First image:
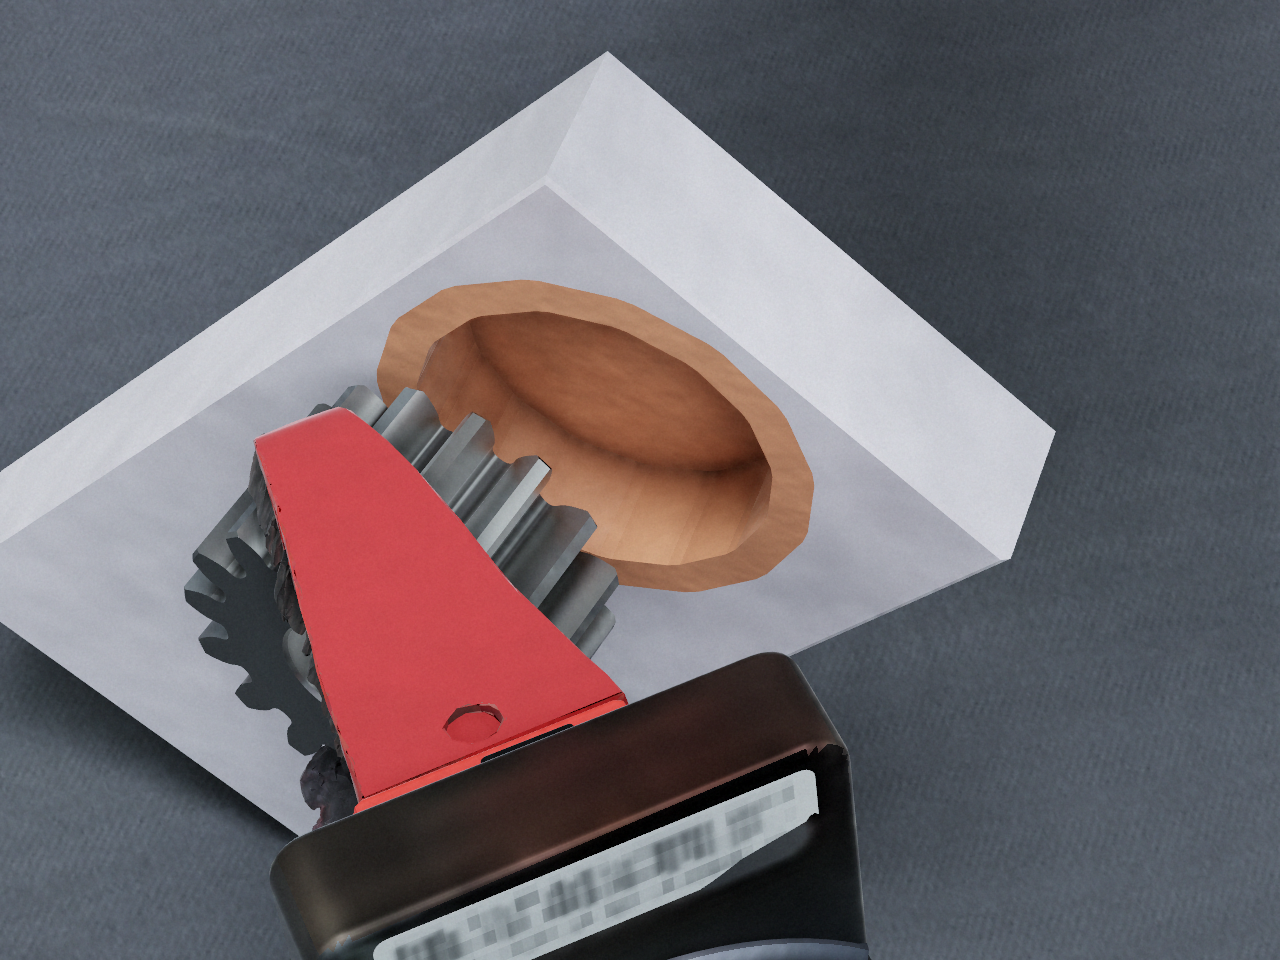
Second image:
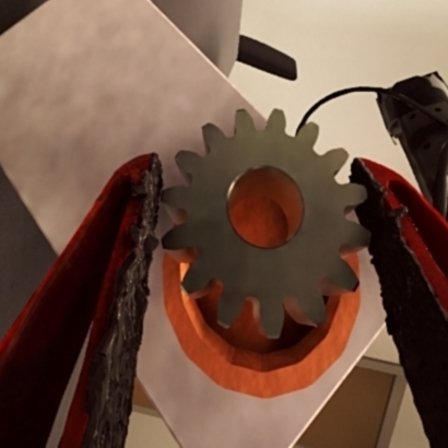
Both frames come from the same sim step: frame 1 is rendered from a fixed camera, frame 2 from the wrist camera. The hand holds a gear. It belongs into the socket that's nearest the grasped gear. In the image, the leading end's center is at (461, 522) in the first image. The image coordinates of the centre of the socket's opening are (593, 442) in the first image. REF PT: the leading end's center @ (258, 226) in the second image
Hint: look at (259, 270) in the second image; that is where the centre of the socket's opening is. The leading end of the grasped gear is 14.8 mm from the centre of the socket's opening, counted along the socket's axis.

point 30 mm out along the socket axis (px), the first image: (502, 642)
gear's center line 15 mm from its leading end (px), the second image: (262, 215)
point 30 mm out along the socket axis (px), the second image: (259, 287)
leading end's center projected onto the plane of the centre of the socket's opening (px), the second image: (258, 225)
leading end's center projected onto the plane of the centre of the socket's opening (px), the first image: (506, 427)
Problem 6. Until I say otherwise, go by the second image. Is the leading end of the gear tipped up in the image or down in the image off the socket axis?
down
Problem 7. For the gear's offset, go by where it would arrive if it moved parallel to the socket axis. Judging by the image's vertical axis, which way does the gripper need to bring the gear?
Down
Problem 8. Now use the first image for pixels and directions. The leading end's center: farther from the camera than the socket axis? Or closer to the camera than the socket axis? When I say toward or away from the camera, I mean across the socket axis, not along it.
farther
